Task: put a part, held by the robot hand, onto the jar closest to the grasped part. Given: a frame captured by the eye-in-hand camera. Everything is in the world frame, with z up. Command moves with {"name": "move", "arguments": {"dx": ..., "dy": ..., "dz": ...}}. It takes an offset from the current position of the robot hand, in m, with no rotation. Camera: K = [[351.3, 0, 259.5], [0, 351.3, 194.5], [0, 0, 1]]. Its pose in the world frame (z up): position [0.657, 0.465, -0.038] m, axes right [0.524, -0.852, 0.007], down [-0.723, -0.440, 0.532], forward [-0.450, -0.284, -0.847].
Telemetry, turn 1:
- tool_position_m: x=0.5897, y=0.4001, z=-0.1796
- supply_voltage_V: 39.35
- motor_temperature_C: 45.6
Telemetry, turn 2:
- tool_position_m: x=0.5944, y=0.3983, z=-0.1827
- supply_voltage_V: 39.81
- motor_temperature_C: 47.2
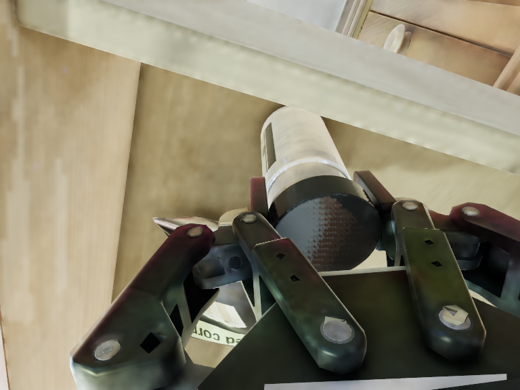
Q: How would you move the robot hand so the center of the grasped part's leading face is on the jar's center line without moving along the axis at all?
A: {"name": "move", "arguments": {"dx": -0.0028, "dy": -0.0007, "dz": 0.0000}}
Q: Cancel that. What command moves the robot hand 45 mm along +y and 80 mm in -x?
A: {"name": "move", "arguments": {"dx": -0.0800, "dy": 0.0450, "dz": 0.0000}}
